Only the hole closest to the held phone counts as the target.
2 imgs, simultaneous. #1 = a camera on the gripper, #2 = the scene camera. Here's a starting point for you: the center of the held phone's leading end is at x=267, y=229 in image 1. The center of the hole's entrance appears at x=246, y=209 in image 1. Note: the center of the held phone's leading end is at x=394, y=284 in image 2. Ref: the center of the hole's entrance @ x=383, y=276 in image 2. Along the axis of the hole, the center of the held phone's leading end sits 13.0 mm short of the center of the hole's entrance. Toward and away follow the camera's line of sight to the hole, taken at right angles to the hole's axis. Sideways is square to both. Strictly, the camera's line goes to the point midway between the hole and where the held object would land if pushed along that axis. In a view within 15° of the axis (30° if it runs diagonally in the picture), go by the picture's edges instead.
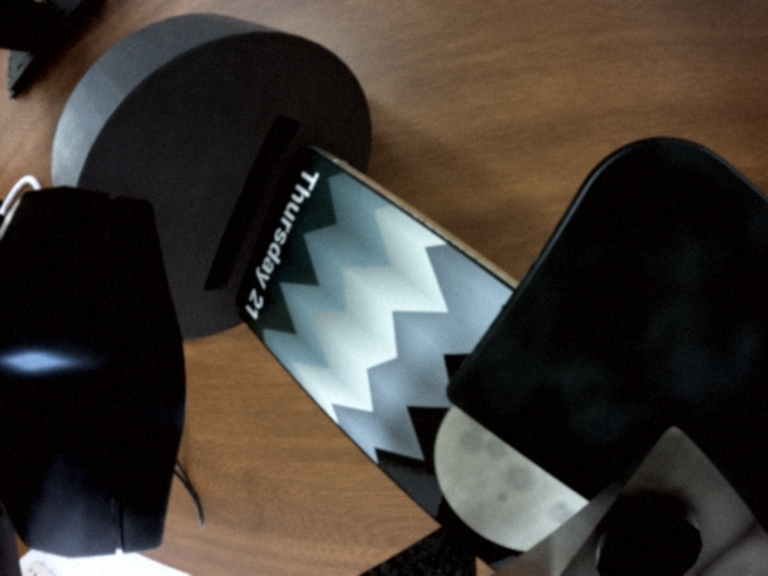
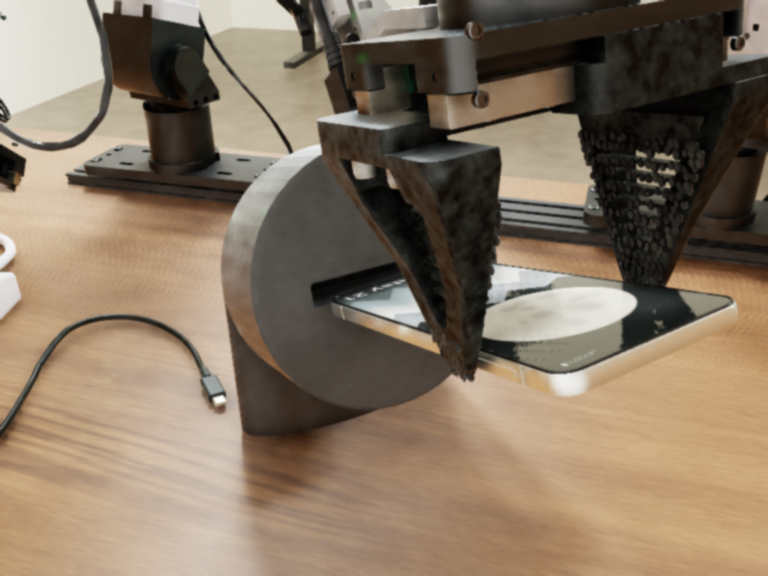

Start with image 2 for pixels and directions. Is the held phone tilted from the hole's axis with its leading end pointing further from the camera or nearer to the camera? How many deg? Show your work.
If it were straight, the held phone would be seen about 28° from end-on
It's seen about 28° from end-on
Its tail end leans 28 - 28 = 0°
Final answer: 0°
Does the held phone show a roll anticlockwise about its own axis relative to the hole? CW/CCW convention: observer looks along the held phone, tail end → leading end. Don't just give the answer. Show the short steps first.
Across its leading end, its midline runs from x=393, y=277 to x=396, y=291
Matched to the hole, that would run from x=393, y=277 to x=395, y=291
So it's rolled about 2° anticlockwise
Final answer: yes
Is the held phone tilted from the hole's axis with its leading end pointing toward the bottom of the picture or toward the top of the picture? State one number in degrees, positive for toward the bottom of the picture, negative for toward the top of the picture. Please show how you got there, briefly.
Leading end at x=394, y=284
50 mm back along its center line: x=449, y=297
If it were straight, that would be at x=448, y=299
The difference has a component of 2.5 px toward the top of the picture
At about 2.4 px/mm, that's 2.5 / 2.4 = 1.0 mm
Its tail end leans asin(1.0 / 50) = 1° that way, so its leading end points toward the bottom of the picture
Final answer: 1
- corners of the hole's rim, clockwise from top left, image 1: x=278, y=114, x=301, y=122, x=225, y=289, x=202, y=290
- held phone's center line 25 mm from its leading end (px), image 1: x=307, y=268
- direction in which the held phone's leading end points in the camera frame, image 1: [-0.70, -0.59, 0.40]
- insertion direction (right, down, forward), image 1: [-0.70, -0.60, 0.38]
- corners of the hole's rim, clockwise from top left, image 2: x=309, y=284, x=448, y=247, x=451, y=270, x=314, y=308
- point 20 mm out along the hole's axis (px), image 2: x=402, y=281
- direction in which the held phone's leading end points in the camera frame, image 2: [-0.44, -0.11, 0.89]
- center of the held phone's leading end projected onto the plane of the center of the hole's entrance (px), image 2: x=382, y=281
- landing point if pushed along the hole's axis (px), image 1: x=249, y=212
